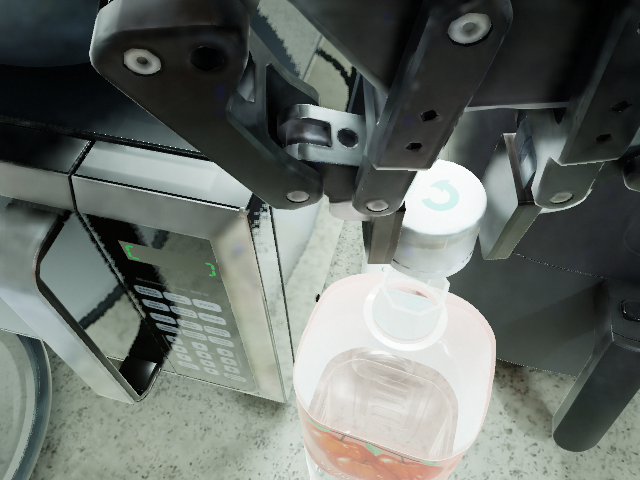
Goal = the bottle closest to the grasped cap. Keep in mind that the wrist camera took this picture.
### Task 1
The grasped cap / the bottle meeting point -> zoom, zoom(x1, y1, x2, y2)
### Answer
zoom(310, 130, 520, 340)
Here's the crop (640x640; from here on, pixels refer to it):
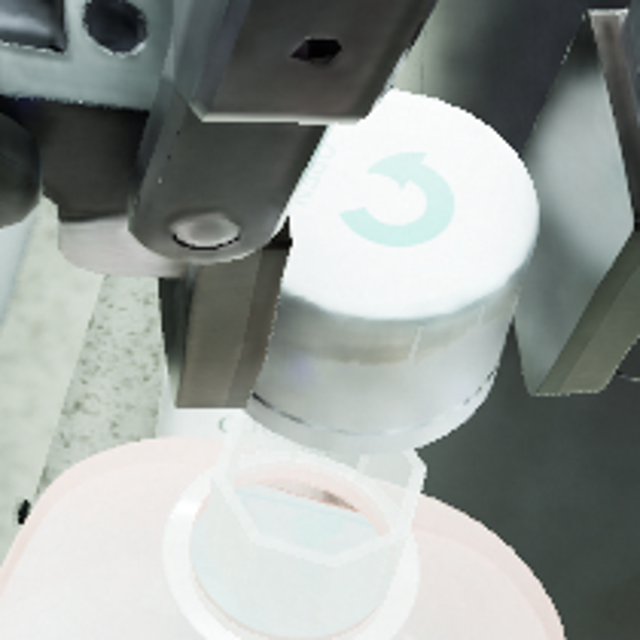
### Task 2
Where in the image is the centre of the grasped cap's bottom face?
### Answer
(349, 335)
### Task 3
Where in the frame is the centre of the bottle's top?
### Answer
(320, 472)
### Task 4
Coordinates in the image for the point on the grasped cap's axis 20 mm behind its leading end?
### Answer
(374, 215)
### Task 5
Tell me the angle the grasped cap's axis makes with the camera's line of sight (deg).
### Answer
36 degrees
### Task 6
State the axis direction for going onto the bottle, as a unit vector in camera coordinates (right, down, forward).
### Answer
[0.02, 0.58, 0.81]
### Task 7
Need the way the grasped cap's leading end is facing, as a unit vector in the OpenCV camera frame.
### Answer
[0.04, 0.58, 0.82]
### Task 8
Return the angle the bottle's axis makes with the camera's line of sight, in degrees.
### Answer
32 degrees
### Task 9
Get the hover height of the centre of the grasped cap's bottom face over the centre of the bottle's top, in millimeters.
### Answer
25.5 mm
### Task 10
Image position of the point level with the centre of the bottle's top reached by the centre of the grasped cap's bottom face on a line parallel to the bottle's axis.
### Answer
(319, 460)
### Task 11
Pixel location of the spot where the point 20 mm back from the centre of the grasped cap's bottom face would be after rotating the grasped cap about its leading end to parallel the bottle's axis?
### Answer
(378, 213)
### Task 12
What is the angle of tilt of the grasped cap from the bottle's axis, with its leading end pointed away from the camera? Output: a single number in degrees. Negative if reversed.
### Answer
1
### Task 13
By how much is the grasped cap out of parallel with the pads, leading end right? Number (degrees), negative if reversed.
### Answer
0
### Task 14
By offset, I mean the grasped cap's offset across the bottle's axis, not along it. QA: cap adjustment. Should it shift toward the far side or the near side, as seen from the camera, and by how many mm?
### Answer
Near side, 1.6 mm
